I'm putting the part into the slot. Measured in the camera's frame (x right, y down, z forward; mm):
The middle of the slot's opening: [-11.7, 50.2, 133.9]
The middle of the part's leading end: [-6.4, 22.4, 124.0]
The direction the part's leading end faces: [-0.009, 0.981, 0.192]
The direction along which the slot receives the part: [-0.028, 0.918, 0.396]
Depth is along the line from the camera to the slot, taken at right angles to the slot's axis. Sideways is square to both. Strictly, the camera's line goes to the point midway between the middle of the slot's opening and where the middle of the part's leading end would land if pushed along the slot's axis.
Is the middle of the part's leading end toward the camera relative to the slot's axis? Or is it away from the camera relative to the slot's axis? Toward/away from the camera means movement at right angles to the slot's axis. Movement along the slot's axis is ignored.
Away
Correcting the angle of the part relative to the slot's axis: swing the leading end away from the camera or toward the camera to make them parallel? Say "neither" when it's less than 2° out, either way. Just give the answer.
Away
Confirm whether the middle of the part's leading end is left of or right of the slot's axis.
Right
